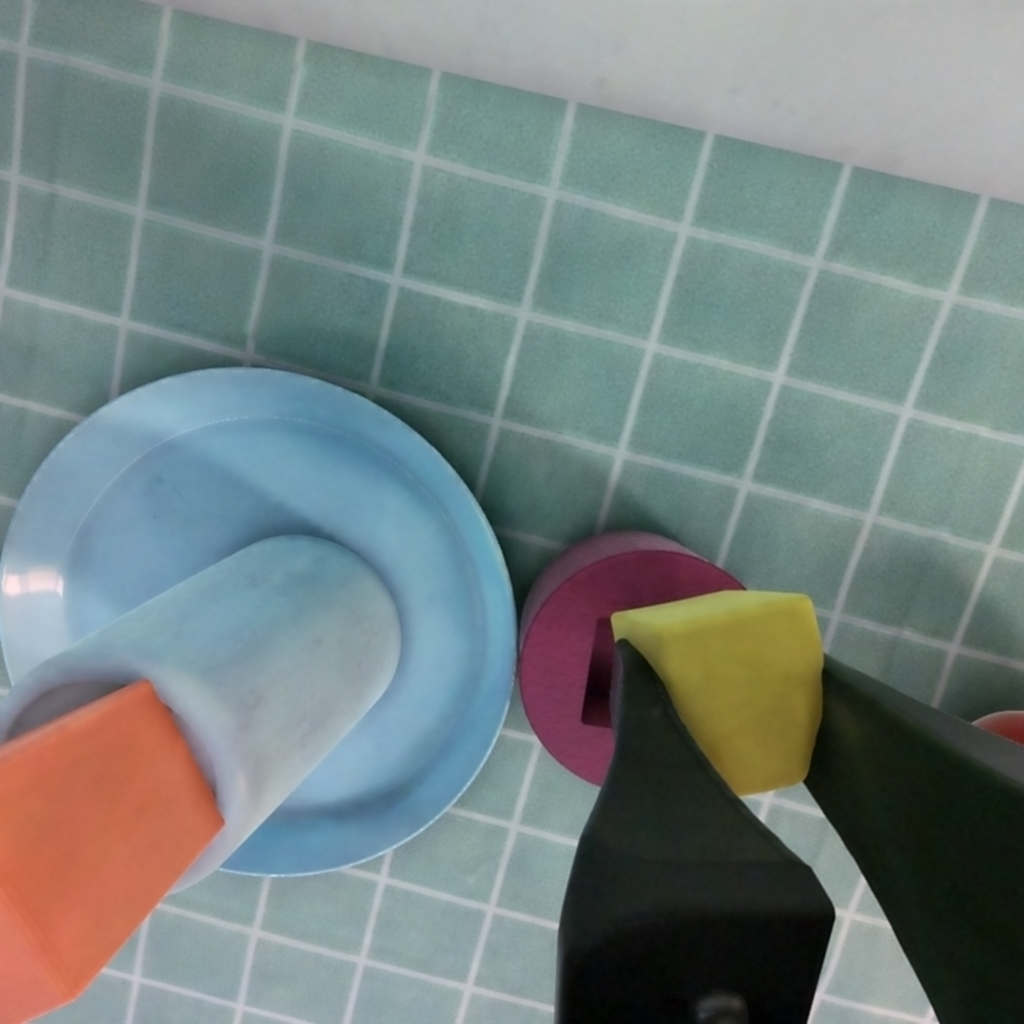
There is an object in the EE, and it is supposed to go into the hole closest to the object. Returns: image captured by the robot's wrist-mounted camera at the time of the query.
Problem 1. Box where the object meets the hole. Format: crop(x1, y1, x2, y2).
crop(470, 530, 890, 950)
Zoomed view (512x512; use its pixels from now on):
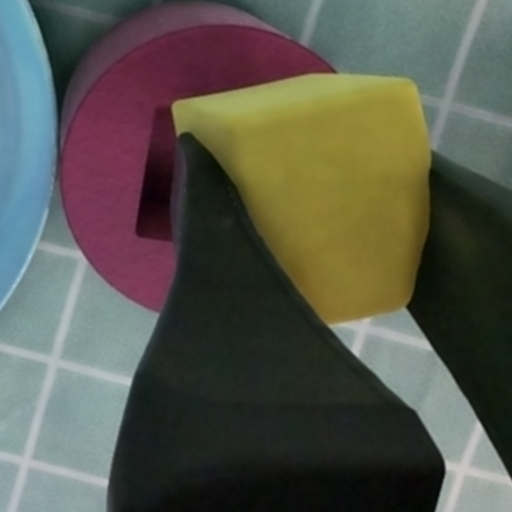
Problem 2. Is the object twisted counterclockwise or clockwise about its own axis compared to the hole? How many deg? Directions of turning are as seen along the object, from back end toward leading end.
counterclockwise, 16°
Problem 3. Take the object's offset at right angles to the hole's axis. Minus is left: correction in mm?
-4 mm
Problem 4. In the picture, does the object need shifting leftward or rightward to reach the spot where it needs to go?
It needs shifting leftward.
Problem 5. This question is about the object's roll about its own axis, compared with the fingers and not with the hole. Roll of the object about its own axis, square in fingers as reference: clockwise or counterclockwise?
counterclockwise
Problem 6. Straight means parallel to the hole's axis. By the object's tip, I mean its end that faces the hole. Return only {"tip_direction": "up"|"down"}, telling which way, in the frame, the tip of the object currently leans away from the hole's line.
{"tip_direction": "down"}
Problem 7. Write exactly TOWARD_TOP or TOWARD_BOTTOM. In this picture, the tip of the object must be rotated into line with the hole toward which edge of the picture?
TOWARD_TOP
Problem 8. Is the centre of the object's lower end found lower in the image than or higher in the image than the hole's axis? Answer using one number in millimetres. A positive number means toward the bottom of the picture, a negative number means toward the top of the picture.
-12
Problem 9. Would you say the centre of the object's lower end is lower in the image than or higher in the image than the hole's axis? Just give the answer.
higher
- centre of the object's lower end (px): (260, 165)
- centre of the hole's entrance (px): (217, 179)
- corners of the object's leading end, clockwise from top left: (169, 98), (318, 72), (353, 233), (199, 264)
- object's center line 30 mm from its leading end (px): (338, 197)
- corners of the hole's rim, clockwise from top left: (155, 100), (304, 120), (278, 257), (133, 237)
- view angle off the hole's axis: 29°
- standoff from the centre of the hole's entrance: 18 mm
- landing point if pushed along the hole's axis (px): (236, 132)
